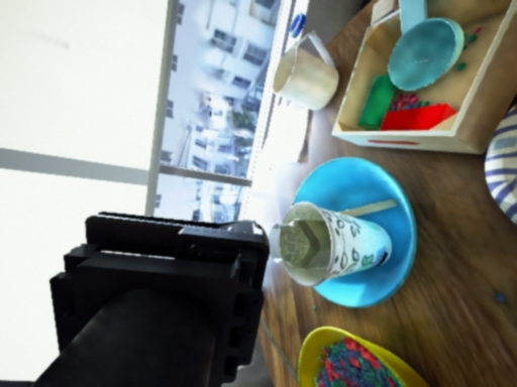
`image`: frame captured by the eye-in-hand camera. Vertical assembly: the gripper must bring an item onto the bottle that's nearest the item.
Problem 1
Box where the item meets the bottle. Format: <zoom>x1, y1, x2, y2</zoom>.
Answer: <zoom>210, 200, 320, 310</zoom>
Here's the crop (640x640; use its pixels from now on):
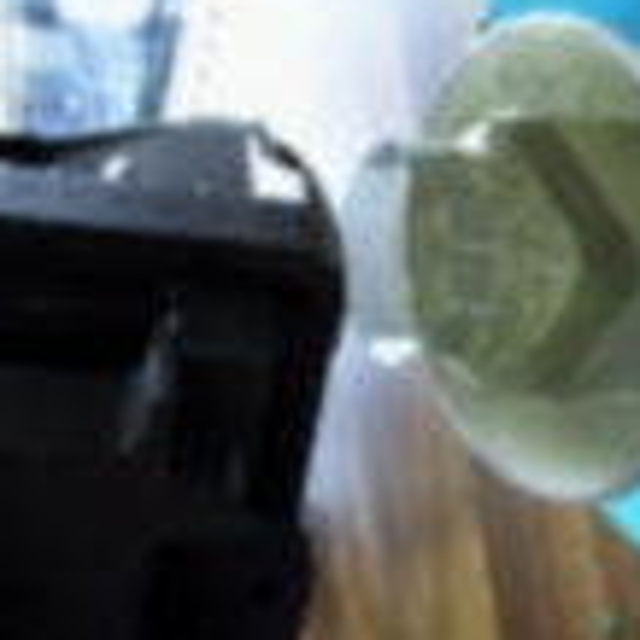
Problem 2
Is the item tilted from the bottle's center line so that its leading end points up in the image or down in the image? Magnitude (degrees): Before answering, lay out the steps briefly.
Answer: Leading end at [271, 259]
10 mm back along its center line: [224, 268]
If it were straight, that would be at [220, 259]
The difference has a component of 9.3 px down in the image
At about 5.87 px/mm, that's 9.3 / 5.87 = 1.6 mm
Its rear end leans asin(1.6 / 10) = 9° that way, so its leading end points up in the image
=> 9° up
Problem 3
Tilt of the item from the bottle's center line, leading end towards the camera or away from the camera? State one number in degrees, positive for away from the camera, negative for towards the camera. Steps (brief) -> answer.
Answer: If it were straight, the item would be seen about 64° from end-on
It's seen about 58° from end-on
Its rear end leans 64 - 58 = 6° towards the camera, so its leading end points away from the camera
=> 6
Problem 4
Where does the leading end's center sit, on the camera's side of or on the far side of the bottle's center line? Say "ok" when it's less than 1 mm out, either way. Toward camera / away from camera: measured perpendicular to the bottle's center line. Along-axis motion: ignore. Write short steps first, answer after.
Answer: Leading end at [271, 259], bottle at [390, 249]
Gap along the axis ≈ 15.9 mm
Pushed straight on, it lands at [348, 260]
Its miss has a component of 41.7 px away from the camera
Scale that way ≈ 2.83 px/mm
Offset = 41.7 / 2.83 = 14.7 mm
=> Far side
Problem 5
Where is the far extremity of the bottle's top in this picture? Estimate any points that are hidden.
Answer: [336, 249]
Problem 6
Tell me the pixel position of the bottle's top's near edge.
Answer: [455, 250]
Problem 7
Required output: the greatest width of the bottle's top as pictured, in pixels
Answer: 227
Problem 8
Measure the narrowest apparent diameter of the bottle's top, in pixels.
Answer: 117
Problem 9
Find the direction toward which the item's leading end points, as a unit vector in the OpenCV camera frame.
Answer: [0.83, 0.01, 0.56]
